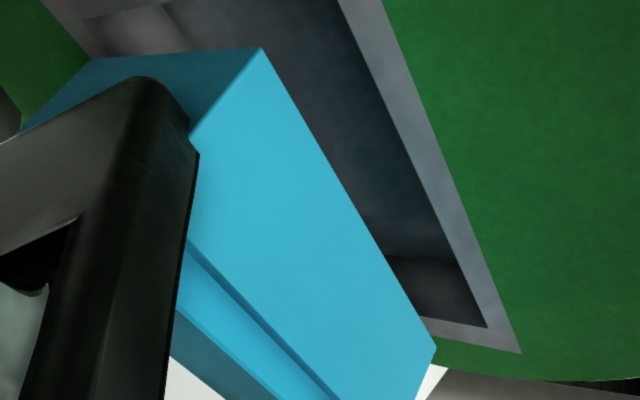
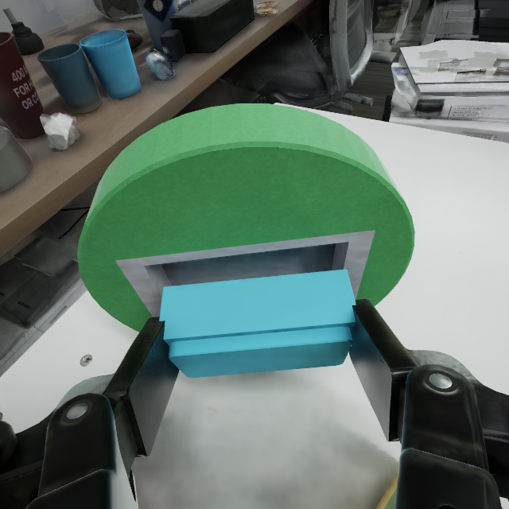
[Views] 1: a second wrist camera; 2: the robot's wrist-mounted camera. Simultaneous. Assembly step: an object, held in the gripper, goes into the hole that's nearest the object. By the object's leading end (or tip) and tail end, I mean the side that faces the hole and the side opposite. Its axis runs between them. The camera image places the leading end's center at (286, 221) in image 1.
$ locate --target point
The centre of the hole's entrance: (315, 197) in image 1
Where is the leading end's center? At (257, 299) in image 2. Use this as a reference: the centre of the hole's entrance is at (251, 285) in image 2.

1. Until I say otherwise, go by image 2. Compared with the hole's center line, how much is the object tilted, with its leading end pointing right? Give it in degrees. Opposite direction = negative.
1
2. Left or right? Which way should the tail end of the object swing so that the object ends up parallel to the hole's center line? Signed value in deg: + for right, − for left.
1
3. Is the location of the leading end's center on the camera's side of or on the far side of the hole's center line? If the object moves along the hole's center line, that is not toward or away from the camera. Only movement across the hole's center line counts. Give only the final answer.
Far side
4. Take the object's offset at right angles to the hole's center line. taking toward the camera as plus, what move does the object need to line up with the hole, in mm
+4.5 mm
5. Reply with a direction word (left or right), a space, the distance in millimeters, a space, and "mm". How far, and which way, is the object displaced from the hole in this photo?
right 2.0 mm
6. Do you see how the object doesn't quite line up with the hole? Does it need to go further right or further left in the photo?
It needs to go further left.
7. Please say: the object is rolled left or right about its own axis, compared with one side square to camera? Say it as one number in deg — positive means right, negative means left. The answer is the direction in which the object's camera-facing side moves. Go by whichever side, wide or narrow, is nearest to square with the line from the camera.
-3
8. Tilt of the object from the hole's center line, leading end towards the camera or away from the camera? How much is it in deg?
5° towards
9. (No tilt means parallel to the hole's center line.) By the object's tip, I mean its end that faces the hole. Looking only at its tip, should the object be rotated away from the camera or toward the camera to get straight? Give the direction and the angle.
Away from the camera, 5°
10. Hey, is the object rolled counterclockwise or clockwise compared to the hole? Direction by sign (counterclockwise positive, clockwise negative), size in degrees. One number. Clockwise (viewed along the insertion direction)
0
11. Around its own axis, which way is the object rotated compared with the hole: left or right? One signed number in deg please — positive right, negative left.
0
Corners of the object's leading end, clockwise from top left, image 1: (90, 58), (261, 45), (437, 347), (298, 305)
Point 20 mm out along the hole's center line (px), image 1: (255, 316)
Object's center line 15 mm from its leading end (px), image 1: (234, 304)
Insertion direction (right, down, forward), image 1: [0.39, -0.78, 0.48]
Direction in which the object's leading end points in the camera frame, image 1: [0.47, -0.76, 0.45]
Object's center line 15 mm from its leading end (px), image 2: (260, 336)
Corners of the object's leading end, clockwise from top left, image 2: (162, 286), (347, 268), (336, 309), (186, 323)
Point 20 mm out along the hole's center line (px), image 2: (255, 333)
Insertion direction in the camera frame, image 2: [-0.08, -0.77, 0.64]
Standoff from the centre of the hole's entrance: 3.6 mm
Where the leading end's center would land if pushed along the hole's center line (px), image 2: (256, 291)
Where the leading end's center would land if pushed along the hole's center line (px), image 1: (296, 203)
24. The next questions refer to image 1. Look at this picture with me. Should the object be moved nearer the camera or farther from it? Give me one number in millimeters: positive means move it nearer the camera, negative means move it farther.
+4.4 mm
